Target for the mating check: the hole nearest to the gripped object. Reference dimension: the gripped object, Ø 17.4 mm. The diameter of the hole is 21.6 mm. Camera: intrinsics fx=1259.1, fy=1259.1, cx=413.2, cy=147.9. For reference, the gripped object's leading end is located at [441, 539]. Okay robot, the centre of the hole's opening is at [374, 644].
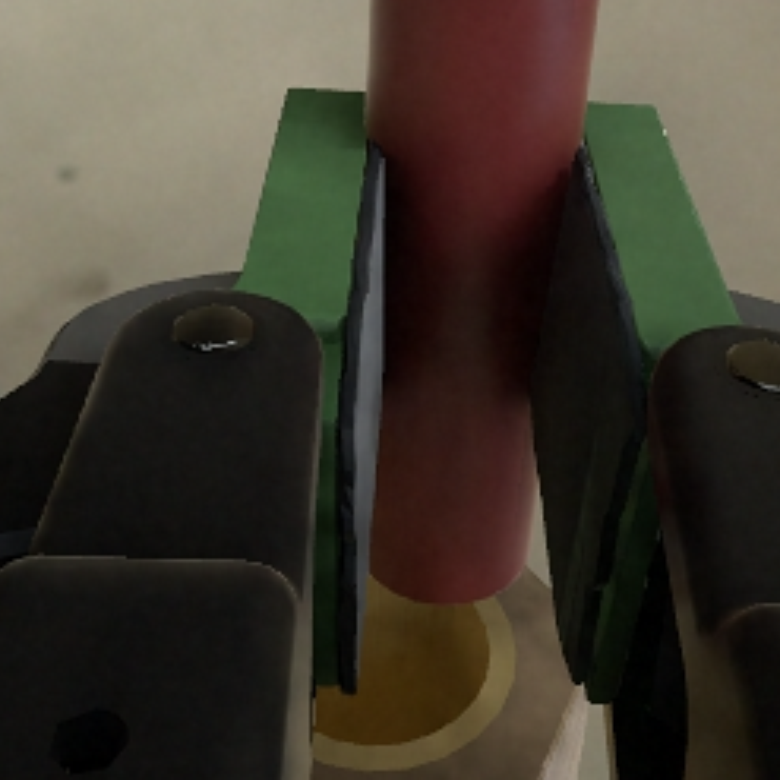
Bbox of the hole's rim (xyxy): [258, 557, 490, 746]
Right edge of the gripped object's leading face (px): [531, 546]
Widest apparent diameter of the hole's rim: 232 px
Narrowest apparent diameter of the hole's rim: 188 px
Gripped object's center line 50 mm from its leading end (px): [477, 72]
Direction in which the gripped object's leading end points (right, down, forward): [-0.05, 0.88, 0.47]
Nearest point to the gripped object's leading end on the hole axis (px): [377, 600]
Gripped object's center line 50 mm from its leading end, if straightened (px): [479, 69]
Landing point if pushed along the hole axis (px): [437, 582]

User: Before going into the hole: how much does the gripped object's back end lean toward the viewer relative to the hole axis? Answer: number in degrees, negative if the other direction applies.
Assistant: 0.7

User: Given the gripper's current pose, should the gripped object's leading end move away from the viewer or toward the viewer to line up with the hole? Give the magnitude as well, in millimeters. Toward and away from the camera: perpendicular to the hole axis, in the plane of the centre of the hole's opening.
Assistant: Toward, 8.2 mm

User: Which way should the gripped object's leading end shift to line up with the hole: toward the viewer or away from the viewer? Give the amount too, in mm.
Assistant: Toward, 8.2 mm
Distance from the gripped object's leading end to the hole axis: 9.9 mm
